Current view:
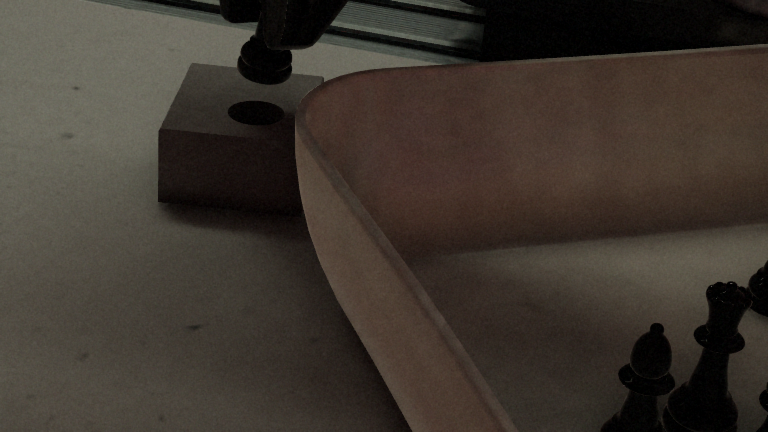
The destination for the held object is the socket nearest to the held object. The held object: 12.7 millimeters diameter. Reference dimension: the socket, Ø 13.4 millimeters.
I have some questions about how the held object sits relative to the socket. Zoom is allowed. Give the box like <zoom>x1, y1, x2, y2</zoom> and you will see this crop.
<zoom>210, 10, 350, 150</zoom>
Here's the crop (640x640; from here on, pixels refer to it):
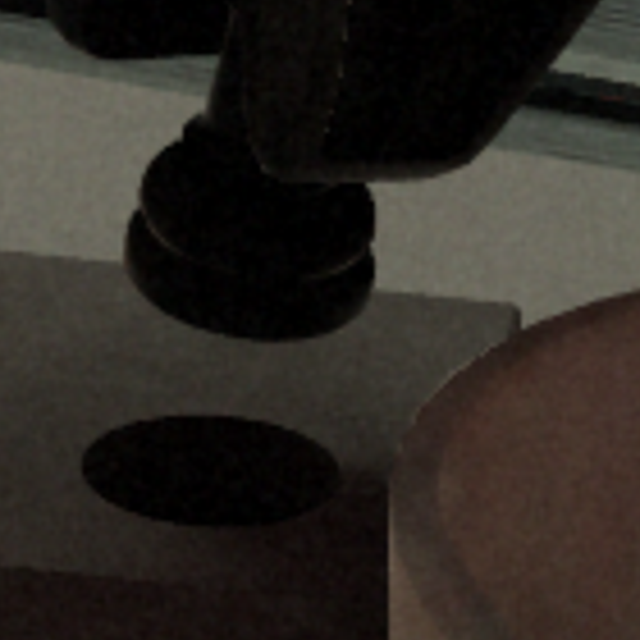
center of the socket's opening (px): x=211, y=470
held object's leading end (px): x=245, y=282
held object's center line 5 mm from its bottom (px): x=259, y=196
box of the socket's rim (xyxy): [80, 414, 342, 527]
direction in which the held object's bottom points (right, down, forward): [-0.19, 0.81, 0.56]
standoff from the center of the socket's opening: 10 mm
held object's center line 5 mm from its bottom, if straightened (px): x=250, y=191
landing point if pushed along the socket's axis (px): x=238, y=458
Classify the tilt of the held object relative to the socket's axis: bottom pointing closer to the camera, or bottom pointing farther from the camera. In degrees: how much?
farther, 5 degrees
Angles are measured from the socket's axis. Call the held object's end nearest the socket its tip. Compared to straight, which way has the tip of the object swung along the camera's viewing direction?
Away from the camera
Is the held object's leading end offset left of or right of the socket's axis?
right
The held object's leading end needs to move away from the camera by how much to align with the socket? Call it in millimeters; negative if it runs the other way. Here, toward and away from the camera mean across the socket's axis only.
-2
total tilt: 8 degrees
